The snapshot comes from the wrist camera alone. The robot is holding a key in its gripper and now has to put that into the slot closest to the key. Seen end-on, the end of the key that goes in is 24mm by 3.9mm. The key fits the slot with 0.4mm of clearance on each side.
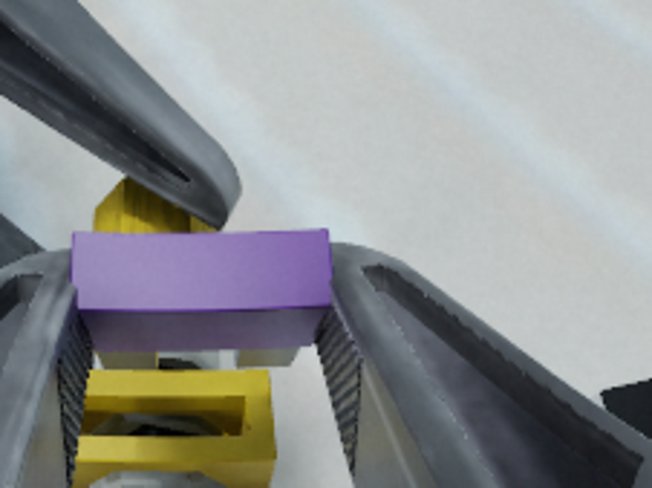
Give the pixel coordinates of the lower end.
(196, 360)
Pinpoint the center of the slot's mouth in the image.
(156, 417)
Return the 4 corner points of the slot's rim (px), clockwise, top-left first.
(67, 395), (246, 396), (248, 435), (65, 434)
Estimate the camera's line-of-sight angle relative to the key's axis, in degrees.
12°
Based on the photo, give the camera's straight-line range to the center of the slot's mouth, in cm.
14.0 cm
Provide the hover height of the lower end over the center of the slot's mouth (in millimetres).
11.8 mm
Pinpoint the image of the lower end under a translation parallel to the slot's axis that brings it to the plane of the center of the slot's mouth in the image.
(194, 396)
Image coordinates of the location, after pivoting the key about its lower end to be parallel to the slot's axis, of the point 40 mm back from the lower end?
(203, 180)
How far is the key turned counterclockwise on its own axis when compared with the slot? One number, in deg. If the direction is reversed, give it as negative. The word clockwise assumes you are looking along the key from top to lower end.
0
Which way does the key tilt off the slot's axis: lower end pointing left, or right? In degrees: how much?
0°
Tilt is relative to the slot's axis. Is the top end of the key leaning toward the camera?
Yes
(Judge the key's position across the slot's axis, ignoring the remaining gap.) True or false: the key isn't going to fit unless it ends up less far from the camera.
True
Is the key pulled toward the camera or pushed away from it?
pushed
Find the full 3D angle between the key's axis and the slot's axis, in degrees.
16°
